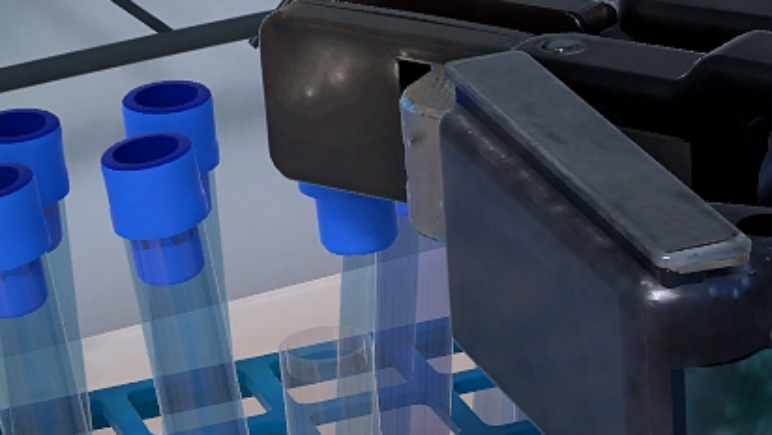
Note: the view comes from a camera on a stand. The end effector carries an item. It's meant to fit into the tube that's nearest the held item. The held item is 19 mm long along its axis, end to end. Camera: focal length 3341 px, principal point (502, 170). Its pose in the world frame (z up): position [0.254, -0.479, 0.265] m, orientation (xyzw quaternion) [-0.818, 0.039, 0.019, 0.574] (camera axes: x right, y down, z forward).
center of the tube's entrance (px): (325, 344)
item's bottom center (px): (360, 242)
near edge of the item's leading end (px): (362, 256)
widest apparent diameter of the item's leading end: 80 px
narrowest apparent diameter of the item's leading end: 28 px
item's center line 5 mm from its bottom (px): (356, 205)
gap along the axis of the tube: 12.6 mm
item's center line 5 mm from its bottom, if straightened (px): (357, 205)
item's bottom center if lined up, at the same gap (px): (315, 250)
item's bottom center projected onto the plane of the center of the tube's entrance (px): (370, 335)
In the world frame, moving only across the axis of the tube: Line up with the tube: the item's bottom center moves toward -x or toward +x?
-x
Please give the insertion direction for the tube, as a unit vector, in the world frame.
[0.00, 0.00, -1.00]
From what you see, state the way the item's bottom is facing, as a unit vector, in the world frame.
[0.03, 0.00, -1.00]
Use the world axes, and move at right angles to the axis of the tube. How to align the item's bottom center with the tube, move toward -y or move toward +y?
-y
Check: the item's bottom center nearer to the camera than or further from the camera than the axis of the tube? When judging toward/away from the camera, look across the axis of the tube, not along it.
further
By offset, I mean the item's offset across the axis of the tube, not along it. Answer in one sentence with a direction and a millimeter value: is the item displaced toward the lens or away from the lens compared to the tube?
It is displaced 1.2 mm away from the lens.
